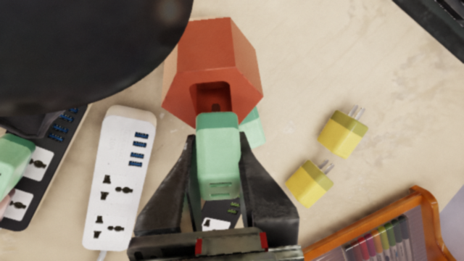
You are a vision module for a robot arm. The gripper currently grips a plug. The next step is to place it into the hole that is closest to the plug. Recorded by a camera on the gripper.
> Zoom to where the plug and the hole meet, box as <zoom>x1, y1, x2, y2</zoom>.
<zoom>130, 30, 320, 220</zoom>
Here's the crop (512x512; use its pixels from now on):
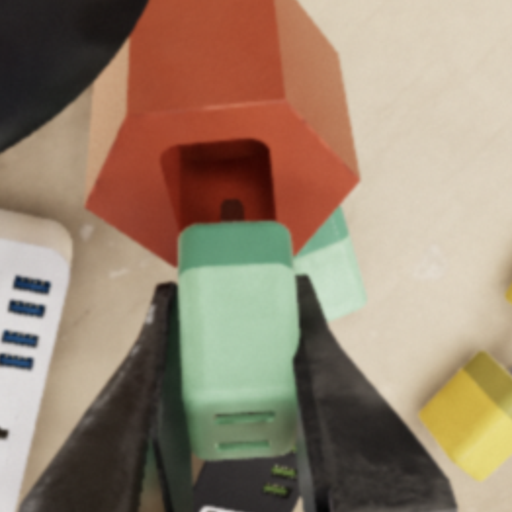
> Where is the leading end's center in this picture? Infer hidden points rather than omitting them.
(231, 214)
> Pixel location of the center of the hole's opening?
(222, 195)
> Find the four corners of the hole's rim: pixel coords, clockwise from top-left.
(155, 147), (268, 136), (278, 236), (183, 246)
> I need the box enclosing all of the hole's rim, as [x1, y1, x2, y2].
[155, 136, 278, 246]
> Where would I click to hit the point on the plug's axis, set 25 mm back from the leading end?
(236, 294)
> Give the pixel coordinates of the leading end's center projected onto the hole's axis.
(222, 207)
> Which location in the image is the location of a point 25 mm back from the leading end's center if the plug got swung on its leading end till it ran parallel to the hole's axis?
(235, 292)
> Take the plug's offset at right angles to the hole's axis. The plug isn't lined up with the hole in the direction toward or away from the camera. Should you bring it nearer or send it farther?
Nearer
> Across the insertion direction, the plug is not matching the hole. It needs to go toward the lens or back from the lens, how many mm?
Toward the lens, 3.4 mm.
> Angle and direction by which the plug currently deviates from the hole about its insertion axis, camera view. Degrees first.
6° clockwise
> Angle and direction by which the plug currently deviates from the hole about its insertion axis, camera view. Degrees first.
6° clockwise
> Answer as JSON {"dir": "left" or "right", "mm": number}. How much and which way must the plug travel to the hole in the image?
{"dir": "left", "mm": 2.2}
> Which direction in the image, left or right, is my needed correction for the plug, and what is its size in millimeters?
Left, 2.2 mm
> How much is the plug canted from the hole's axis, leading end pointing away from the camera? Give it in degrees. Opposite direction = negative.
-1
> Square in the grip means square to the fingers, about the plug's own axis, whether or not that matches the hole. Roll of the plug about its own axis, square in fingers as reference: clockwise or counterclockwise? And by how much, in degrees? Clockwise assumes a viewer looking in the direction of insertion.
5° clockwise
